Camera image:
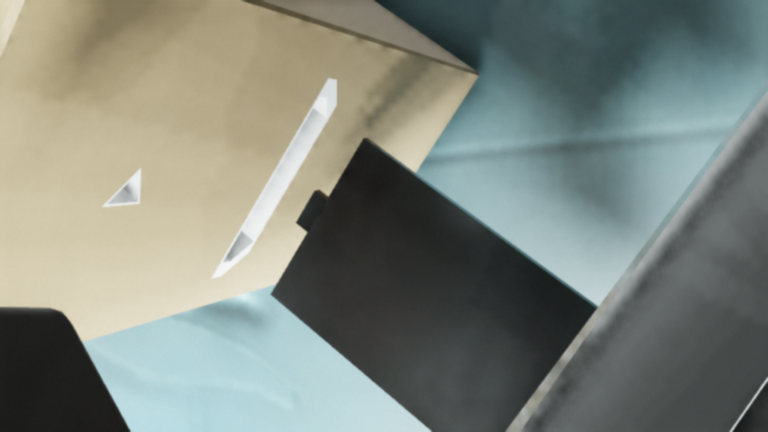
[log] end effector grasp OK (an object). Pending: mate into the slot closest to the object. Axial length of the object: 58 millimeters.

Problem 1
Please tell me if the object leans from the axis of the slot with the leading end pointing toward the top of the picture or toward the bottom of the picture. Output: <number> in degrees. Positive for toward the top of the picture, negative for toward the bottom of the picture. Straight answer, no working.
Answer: -1

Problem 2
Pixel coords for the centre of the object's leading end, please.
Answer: x=307, y=206

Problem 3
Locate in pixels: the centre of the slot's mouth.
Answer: x=279, y=182

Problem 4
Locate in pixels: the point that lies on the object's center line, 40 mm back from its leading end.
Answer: x=522, y=375

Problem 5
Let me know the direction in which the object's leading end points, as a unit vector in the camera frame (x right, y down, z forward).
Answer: [-0.76, -0.58, 0.28]

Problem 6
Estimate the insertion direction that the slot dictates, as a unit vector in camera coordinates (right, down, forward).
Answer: [-0.75, -0.60, 0.28]

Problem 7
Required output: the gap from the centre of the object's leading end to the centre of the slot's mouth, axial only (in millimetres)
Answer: 6 mm

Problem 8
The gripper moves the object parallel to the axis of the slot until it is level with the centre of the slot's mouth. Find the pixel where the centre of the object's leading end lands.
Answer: x=279, y=182

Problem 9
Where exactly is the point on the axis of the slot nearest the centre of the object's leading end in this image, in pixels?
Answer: x=308, y=205
